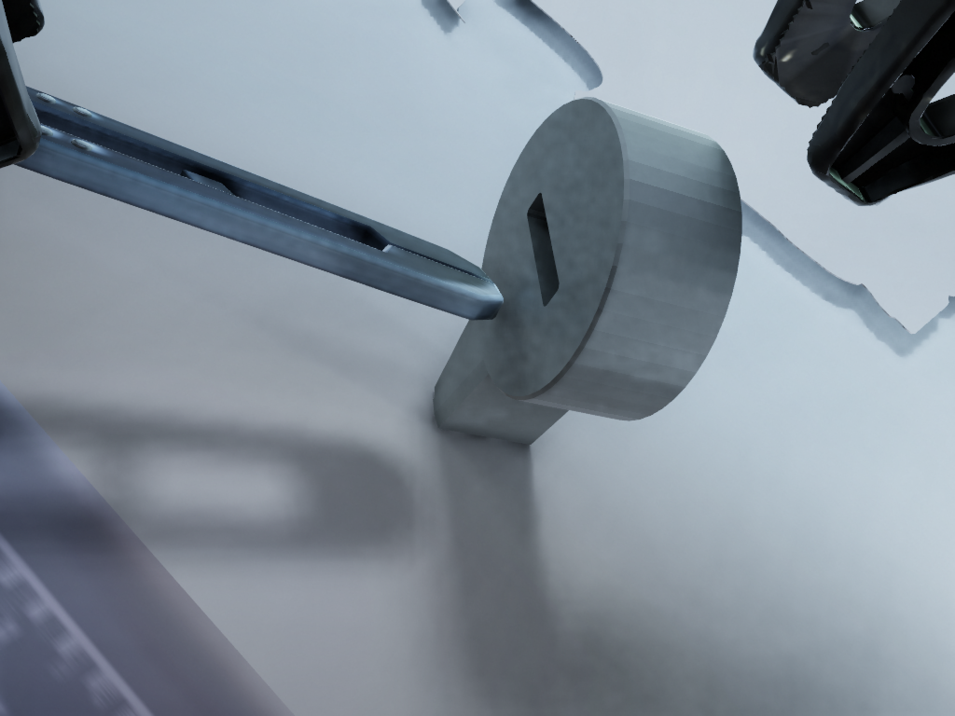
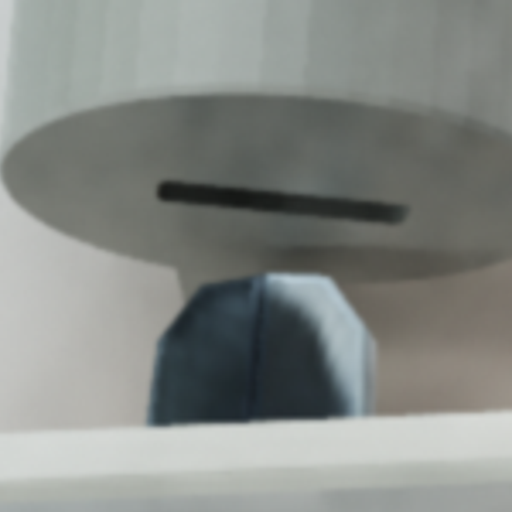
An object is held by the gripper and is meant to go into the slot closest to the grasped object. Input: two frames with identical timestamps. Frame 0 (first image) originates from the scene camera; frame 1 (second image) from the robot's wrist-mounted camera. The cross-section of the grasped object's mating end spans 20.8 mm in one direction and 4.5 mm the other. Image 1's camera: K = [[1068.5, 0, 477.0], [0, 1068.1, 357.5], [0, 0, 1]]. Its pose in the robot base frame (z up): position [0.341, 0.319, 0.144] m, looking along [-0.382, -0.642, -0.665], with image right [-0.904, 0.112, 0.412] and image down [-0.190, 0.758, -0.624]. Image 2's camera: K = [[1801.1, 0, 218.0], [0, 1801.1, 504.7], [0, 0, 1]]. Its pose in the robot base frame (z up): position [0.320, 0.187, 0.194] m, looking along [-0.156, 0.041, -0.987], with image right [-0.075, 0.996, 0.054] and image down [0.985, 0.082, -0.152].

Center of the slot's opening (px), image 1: [542, 247]
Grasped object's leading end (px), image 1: [491, 295]
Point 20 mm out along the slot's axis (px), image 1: [427, 218]
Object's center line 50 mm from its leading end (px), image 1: [203, 190]
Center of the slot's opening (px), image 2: [283, 203]
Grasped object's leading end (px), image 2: [269, 280]
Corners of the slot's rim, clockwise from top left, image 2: [159, 180], [413, 206], [401, 225], [155, 200]
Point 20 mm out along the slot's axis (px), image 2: [266, 430]
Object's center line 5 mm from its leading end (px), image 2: [266, 330]
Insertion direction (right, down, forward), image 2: [0.07, -0.98, 0.16]
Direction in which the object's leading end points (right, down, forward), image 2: [0.07, -0.95, 0.29]
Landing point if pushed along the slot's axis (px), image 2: [272, 245]
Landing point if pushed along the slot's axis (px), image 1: [509, 299]
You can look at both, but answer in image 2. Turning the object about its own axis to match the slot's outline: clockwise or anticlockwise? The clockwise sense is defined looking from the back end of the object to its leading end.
Clockwise
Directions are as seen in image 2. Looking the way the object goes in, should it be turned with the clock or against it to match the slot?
With it
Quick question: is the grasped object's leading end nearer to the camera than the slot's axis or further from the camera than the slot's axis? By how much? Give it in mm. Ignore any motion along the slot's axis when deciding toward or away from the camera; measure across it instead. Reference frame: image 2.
Further, 12.4 mm
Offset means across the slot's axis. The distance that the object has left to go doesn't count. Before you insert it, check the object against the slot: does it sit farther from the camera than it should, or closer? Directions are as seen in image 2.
Farther
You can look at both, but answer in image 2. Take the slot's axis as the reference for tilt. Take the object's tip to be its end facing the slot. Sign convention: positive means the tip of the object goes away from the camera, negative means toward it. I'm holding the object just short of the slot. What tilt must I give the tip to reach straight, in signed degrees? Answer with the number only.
-7.9
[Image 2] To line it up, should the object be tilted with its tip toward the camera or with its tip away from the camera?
Tilt it 7.9° with its tip toward the camera.
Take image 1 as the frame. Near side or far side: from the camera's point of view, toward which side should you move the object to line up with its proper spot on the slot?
Near side
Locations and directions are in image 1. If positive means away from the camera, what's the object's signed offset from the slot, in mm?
+8.0 mm
